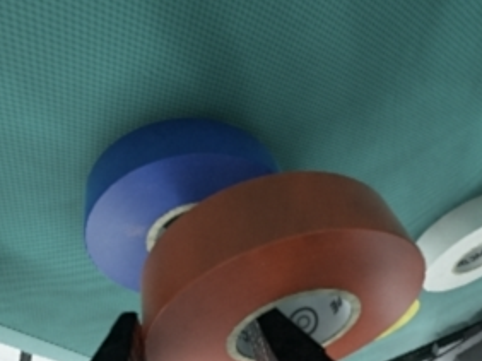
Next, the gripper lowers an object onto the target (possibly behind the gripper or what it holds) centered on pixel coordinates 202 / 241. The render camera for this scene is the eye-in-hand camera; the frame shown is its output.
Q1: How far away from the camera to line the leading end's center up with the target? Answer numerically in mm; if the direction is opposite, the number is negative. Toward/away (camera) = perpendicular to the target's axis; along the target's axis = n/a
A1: 8.5
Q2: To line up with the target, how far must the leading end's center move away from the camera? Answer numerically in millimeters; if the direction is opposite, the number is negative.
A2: 8.5
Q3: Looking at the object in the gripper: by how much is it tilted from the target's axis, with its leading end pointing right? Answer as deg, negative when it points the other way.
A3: 1
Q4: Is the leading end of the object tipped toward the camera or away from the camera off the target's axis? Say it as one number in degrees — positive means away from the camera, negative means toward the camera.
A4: 3
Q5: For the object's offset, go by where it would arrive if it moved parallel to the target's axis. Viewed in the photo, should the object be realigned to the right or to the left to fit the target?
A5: Left
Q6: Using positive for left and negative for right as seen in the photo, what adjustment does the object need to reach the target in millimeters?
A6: +19.7 mm
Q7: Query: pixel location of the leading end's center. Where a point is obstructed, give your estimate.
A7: (276, 276)
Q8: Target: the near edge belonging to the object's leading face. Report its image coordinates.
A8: (260, 174)
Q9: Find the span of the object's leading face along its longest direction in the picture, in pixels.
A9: 262 px
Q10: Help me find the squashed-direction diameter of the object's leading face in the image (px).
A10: 157 px
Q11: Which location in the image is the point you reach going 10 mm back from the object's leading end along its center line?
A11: (286, 303)
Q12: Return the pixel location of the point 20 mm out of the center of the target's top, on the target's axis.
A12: (213, 286)
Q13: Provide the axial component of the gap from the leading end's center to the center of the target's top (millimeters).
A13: 28.7 mm
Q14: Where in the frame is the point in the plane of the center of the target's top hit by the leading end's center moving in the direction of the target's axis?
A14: (251, 210)
